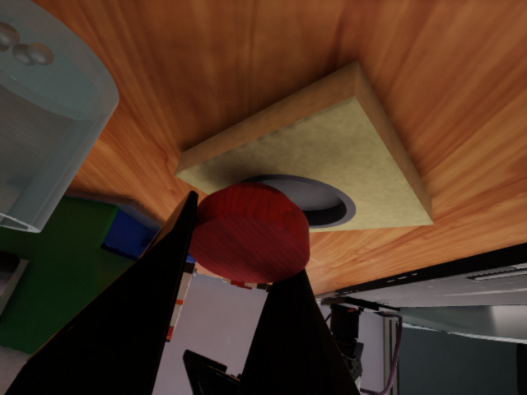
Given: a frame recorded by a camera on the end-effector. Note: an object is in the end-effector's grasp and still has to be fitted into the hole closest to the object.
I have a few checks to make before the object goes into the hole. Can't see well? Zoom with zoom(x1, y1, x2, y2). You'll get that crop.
zoom(90, 40, 390, 340)
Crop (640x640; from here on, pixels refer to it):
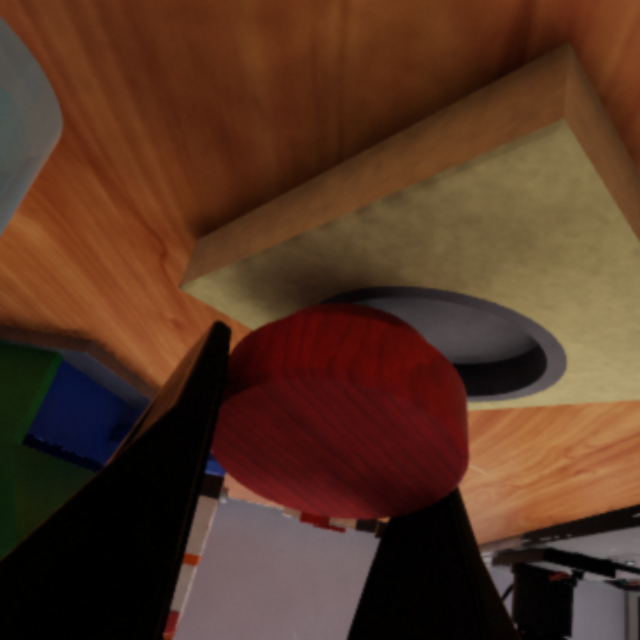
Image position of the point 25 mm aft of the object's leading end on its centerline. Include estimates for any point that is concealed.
(336, 449)
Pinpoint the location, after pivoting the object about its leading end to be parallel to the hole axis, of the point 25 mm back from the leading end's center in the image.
(327, 461)
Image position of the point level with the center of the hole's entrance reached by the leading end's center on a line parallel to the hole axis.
(358, 329)
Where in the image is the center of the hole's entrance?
(430, 355)
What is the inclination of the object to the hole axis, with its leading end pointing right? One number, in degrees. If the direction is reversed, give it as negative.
-4
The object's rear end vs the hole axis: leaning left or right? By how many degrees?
right, 4°
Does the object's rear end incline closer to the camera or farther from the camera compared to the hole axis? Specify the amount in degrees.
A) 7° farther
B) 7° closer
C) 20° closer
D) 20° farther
C
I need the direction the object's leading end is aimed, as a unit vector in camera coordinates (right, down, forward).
[0.10, -0.71, 0.70]
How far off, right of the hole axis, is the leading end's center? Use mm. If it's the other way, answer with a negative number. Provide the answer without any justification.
-20.8
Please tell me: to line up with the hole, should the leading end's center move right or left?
right
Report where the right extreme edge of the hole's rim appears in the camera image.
(540, 377)
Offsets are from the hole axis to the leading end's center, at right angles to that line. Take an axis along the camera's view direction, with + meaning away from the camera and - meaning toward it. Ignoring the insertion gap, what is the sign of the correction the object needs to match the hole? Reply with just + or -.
+
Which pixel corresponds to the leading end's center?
(349, 367)
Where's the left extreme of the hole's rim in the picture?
(322, 333)
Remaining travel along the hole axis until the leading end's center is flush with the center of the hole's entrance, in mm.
11.4 mm
